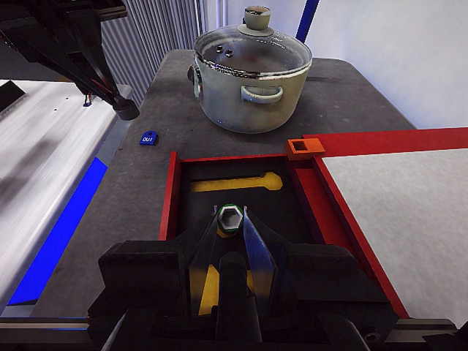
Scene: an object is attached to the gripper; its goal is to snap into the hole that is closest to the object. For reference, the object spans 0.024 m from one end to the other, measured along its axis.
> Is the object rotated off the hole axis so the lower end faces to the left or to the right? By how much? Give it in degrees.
0°

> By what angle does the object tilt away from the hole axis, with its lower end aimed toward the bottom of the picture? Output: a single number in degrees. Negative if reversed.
-5

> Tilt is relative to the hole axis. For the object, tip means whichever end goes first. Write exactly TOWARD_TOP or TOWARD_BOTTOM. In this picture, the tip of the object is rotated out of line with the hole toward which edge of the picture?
TOWARD_TOP

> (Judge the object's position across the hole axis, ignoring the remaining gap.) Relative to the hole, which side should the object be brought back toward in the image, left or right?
Left

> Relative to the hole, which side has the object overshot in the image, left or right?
Right

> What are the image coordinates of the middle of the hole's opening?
(226, 224)

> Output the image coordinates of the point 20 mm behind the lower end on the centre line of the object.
(230, 218)

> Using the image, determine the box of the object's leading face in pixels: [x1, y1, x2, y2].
[218, 210, 241, 234]

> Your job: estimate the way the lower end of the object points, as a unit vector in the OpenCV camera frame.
[-0.05, 0.46, 0.89]

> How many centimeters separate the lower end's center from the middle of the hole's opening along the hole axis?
Unclear from nearly end-on: roughly 0.00 to 0.90 cm. A look from the side would help.

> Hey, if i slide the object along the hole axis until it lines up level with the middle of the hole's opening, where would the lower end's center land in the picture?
(229, 224)

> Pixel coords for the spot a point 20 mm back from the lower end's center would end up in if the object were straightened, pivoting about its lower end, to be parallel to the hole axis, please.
(230, 216)
